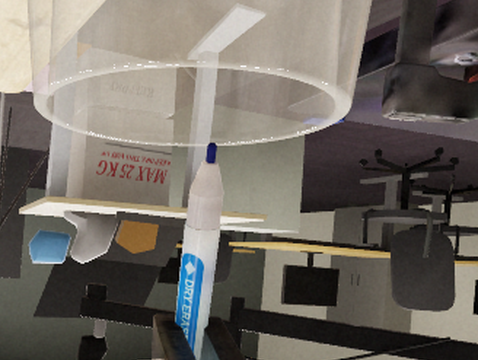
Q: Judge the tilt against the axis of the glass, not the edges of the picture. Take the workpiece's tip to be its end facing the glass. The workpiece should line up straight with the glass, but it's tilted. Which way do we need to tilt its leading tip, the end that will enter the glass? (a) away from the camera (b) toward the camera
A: a

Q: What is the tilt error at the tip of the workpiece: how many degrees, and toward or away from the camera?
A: 26° toward the camera

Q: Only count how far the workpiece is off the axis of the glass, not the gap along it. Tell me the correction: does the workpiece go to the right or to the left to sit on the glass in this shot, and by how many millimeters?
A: To the left, 7.4 millimeters

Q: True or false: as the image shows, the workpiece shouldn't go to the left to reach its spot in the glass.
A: False

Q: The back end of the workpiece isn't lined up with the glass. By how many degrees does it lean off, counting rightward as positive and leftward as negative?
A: -3°

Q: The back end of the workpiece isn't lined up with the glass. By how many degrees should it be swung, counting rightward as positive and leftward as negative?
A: +3°

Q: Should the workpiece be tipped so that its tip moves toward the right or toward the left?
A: Its tip should move toward the left.

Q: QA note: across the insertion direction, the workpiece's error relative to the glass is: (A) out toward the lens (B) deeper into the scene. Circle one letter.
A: A

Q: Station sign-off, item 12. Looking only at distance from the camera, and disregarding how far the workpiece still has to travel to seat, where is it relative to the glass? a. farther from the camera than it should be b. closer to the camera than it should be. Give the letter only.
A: b
